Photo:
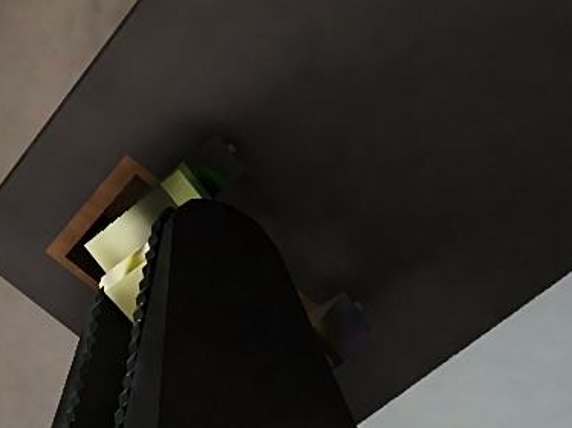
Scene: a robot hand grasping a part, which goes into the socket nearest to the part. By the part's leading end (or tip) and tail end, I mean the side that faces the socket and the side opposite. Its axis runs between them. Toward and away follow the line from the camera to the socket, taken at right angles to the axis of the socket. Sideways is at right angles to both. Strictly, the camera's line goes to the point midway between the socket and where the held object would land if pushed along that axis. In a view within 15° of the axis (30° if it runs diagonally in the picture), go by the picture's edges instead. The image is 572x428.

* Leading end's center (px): (258, 251)
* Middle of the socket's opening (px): (190, 289)
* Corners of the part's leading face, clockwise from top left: (160, 198), (231, 143), (363, 307), (284, 353)
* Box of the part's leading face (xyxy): [160, 143, 363, 353]
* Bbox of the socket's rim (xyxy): [64, 174, 325, 394]
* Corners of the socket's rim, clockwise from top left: (135, 174), (325, 324), (240, 394), (64, 256)
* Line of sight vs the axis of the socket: 46°
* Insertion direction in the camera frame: [0.36, -0.53, 0.76]
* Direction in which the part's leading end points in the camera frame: [0.51, -0.39, 0.77]
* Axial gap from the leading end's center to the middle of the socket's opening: 0.16 cm
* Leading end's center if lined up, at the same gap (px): (183, 302)
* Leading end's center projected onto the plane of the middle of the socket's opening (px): (266, 237)
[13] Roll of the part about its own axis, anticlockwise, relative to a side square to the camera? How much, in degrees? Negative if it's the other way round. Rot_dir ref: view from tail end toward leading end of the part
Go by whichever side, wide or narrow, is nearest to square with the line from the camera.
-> -8
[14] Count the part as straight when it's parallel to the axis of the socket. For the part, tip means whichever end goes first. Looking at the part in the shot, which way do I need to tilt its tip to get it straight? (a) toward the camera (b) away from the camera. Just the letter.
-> a
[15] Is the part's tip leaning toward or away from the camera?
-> It's leaning away from the camera.
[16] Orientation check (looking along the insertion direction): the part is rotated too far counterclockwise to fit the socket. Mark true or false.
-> False
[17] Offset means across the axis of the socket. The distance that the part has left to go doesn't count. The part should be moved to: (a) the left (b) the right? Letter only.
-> a
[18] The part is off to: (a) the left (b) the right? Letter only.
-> b
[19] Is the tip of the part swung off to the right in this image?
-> Yes.
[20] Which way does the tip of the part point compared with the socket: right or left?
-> Right
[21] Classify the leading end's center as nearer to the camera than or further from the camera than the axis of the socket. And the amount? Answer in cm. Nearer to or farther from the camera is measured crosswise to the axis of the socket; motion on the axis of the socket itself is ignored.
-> Nearer, 0.84 cm
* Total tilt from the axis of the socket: 11°
